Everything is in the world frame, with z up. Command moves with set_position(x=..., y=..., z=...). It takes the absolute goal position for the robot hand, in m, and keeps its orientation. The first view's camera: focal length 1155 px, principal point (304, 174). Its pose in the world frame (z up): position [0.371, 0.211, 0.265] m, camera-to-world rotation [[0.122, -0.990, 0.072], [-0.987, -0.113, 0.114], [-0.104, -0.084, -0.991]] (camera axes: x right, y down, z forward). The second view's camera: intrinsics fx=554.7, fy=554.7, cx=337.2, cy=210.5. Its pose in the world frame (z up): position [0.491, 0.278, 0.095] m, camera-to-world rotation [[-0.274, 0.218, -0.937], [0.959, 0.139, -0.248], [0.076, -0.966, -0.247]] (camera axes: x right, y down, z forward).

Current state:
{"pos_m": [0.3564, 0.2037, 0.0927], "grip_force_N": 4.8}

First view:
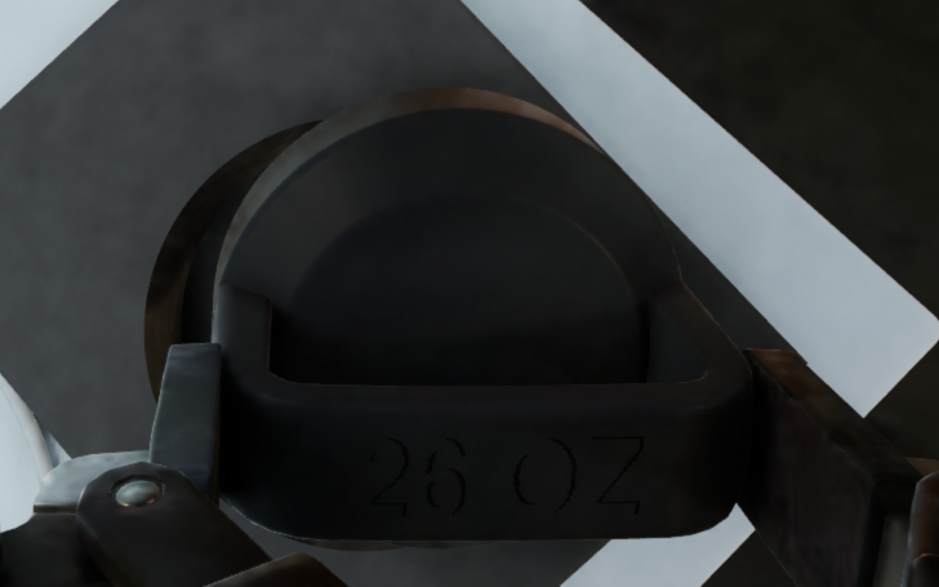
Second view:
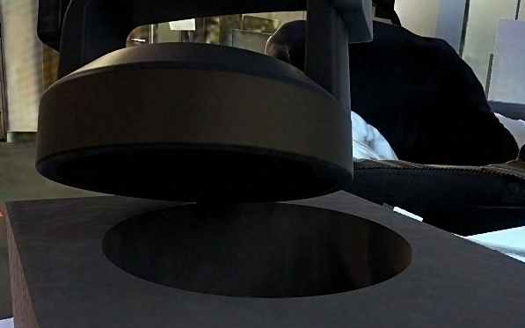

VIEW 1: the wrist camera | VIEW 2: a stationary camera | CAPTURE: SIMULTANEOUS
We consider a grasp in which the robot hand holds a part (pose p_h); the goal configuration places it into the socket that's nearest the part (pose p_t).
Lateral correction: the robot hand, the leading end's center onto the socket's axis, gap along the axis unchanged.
set_position(x=0.3493, y=0.2176, z=0.0927)
